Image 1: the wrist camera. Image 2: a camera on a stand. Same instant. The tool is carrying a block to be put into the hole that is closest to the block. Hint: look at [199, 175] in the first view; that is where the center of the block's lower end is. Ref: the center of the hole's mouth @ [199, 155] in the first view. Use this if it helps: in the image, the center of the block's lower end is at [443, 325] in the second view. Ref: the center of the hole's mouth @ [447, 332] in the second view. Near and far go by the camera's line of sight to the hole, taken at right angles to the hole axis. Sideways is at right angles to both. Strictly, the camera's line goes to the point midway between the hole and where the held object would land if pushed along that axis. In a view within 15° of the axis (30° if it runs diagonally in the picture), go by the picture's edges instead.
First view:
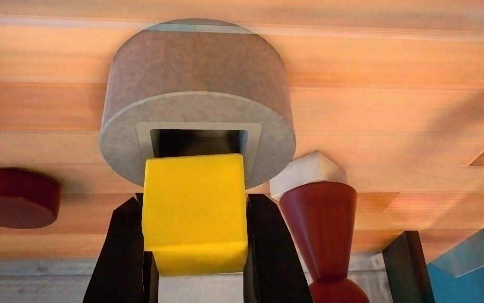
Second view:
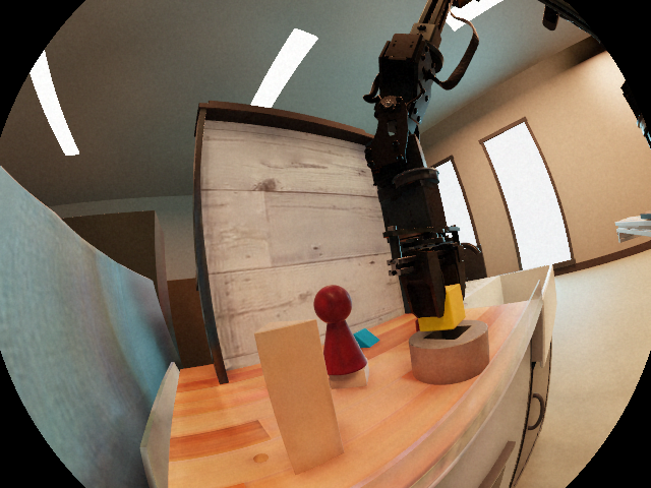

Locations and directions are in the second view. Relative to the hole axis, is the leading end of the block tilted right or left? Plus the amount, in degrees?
right, 1.5 degrees
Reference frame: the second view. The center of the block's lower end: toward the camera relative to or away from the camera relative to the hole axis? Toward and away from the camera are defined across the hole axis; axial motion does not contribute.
away
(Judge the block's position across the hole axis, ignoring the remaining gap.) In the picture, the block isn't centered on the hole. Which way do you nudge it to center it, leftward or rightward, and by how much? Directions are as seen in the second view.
Rightward, 2.5 mm
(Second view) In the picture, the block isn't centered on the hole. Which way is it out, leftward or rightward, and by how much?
Leftward, 2.5 mm
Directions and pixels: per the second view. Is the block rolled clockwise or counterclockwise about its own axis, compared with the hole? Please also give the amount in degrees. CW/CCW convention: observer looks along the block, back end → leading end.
counterclockwise, 6.9 degrees
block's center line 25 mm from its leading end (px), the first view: [199, 249]
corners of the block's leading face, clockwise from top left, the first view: [145, 157], [242, 151], [245, 191], [163, 196]
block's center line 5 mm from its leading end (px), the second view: [442, 319]
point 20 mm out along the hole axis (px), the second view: [444, 308]
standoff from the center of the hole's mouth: 6.3 mm
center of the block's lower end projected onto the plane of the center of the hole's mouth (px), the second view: [444, 332]
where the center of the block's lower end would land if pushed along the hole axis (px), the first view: [199, 159]
